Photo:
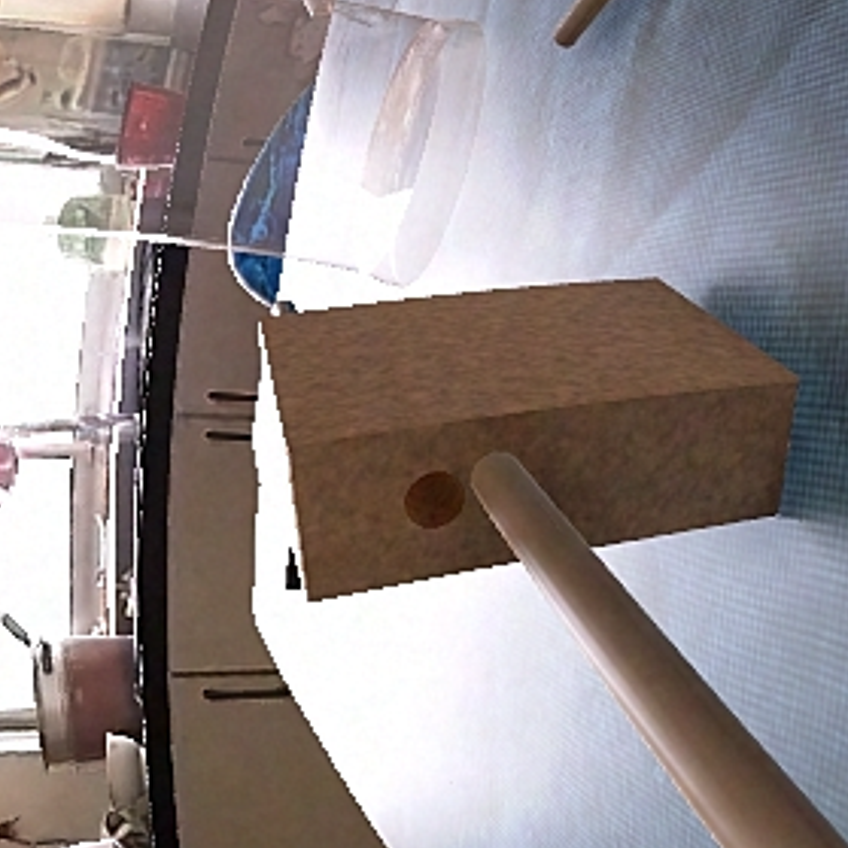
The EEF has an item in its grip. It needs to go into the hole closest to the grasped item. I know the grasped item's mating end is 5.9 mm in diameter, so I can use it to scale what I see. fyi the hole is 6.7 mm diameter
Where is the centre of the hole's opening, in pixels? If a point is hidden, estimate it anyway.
(435, 500)
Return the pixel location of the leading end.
(493, 473)
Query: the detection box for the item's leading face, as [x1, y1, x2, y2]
[468, 449, 517, 496]
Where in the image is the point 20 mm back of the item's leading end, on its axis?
(575, 582)
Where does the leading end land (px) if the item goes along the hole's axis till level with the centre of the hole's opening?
(475, 444)
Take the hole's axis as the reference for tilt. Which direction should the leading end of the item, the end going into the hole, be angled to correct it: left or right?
right
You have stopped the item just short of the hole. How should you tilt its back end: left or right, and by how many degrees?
Left, 2.4°
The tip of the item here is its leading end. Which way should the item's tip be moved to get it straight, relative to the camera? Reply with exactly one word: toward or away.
away
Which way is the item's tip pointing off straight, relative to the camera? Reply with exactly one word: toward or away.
toward
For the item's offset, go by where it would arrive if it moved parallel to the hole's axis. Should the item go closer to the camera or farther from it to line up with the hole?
Farther
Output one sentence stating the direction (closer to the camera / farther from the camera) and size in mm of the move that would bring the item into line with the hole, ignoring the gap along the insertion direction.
Move it 3 mm farther from the camera.
